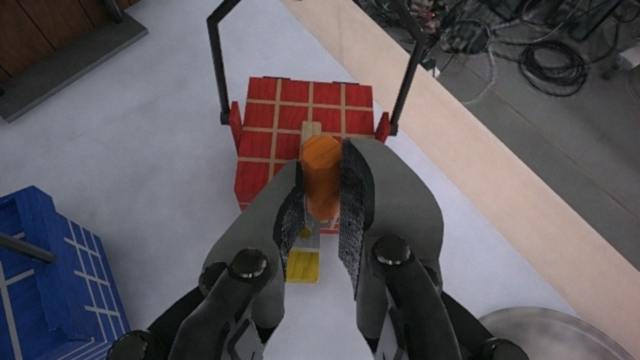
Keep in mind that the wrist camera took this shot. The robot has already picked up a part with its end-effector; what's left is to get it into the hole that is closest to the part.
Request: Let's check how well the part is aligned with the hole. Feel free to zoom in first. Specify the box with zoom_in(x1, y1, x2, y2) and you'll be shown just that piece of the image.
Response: zoom_in(270, 190, 370, 290)
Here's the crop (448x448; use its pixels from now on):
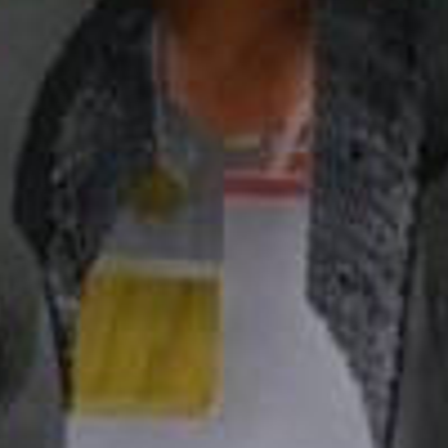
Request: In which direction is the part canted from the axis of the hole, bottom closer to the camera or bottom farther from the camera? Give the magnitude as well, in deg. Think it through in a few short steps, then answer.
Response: Bottom at [242, 132]
20 mm back along its center line: [239, 52]
If it were straight, that would be at [262, 61]
The difference has a component of 4.6 px farther from the camera
At about 10.08 px/mm, that's 4.6 / 10.08 = 0.5 mm
Its rear end leans asin(0.5 / 20) = 1° that way, so its bottom points closer to the camera
So: Closer, 1°
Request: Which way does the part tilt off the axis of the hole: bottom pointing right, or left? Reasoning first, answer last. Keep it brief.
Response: Bottom at [242, 132]
20 mm back along its center line: [239, 52]
If it were straight, that would be at [262, 61]
The difference has a component of 24.5 px left
At about 10.88 px/mm, that's 24.5 / 10.88 = 2.3 mm
Its rear end leans asin(2.3 / 20) = 7° that way, so its bottom points right
So: Right
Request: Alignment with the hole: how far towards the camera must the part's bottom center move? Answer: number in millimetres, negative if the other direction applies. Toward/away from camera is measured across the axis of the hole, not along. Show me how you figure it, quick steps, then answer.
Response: Bottom at [242, 132], hole at [154, 181]
Gap along the axis ≈ 16.6 mm
Pushed straight in, it lands at [228, 181]
Its miss has a component of 16.2 px farther from the camera
Scale that way ≈ 8.58 px/mm
Offset = 16.2 / 8.58 = 1.9 mm
So: +1.9
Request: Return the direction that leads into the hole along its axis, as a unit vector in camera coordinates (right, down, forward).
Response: [-0.08, 0.43, 0.90]
